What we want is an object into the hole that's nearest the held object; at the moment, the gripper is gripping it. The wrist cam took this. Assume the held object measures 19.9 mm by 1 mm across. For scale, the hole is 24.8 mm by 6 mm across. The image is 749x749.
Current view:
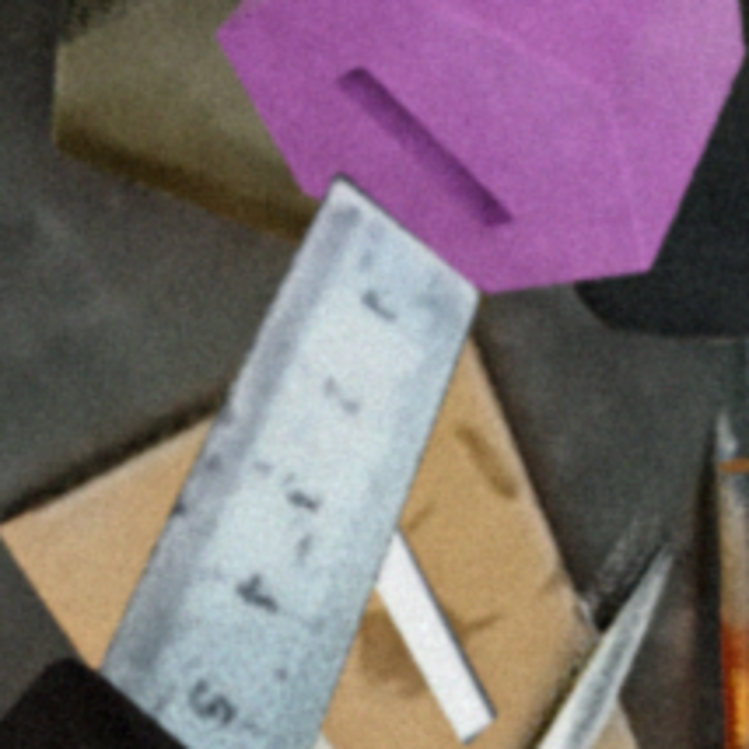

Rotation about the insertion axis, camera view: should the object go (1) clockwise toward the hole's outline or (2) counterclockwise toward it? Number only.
1
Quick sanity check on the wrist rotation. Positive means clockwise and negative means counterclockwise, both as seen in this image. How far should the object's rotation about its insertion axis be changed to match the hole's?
6°
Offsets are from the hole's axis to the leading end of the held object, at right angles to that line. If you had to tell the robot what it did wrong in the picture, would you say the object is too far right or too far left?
I'd say it's too far right.
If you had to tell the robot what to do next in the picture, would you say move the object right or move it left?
I'd say move it left.
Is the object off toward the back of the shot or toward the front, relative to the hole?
Toward the front
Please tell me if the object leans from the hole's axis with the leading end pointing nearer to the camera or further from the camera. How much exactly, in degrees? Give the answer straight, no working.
11° further
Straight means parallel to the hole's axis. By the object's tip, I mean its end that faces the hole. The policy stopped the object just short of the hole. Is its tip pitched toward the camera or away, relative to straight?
Its tip is pitched away from the camera.
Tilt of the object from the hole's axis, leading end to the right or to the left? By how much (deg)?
6° left
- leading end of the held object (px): (413, 230)
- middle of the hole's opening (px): (426, 151)
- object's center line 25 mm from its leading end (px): (323, 438)
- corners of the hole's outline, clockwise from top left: (331, 79), (362, 65), (518, 221), (484, 228)
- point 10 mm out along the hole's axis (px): (382, 222)
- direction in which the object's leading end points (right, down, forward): [0.29, -0.74, 0.60]
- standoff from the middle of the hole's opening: 11 mm
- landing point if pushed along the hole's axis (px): (461, 151)
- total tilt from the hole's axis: 13°
